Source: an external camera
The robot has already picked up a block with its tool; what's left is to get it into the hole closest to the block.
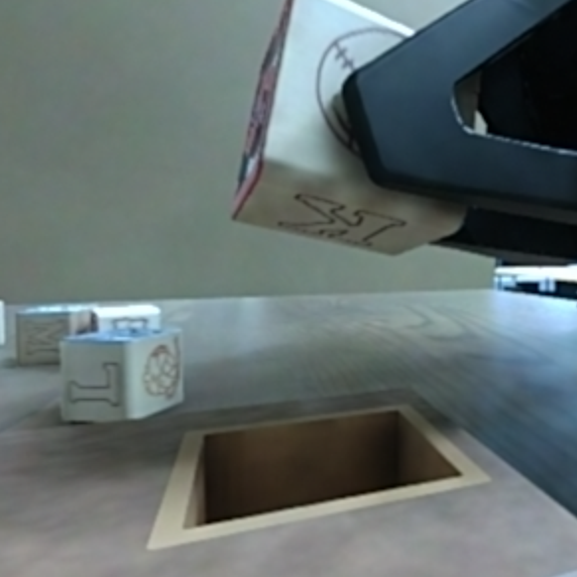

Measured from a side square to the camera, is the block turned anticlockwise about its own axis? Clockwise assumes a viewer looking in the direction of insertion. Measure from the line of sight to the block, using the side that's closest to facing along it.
yes
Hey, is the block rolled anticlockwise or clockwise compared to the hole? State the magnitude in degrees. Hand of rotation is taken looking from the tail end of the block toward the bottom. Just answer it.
anticlockwise, 6.9 degrees
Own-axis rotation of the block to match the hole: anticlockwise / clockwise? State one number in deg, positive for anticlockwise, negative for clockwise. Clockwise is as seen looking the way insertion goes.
-6.9
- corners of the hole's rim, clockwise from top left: (203, 434), (397, 409), (464, 476), (181, 530)
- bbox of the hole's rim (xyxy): [181, 409, 464, 530]
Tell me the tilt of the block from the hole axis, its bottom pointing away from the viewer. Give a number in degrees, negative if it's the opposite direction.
-11.8
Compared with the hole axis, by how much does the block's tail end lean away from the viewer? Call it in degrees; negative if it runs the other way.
+11.8
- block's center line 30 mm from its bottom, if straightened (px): (337, 39)
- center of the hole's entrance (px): (320, 453)
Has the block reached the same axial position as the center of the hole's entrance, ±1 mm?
no
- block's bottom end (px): (339, 226)
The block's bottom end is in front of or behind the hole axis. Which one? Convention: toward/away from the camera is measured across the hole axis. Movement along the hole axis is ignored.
behind
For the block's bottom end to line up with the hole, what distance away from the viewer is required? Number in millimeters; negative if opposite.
-9.8
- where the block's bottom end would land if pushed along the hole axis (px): (342, 429)
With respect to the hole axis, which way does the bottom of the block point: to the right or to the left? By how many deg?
left, 9.3 degrees
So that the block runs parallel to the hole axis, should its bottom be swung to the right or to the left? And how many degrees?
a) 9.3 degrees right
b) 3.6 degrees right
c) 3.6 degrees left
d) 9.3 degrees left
a
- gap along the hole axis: 33.2 mm
